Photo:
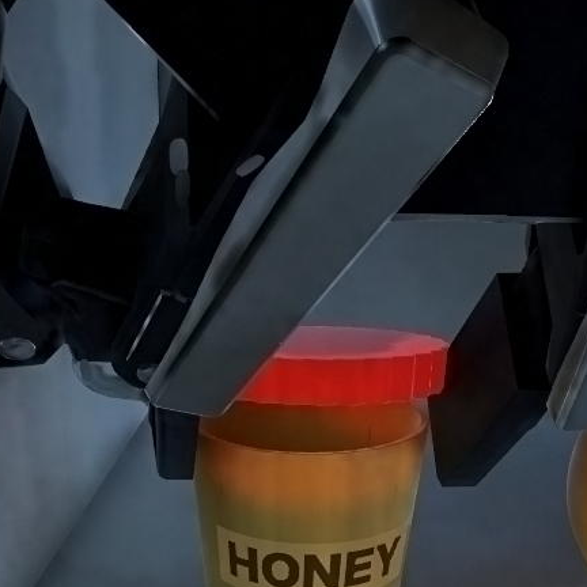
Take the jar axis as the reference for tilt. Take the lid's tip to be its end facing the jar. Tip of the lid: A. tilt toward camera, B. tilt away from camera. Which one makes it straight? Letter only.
B
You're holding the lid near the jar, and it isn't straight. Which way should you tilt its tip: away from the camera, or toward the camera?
away
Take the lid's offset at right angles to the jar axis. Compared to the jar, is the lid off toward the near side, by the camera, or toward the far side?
Toward the far side, 3 mm.
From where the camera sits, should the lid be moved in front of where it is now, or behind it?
in front
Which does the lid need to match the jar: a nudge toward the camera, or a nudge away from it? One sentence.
It needs a nudge toward the camera.
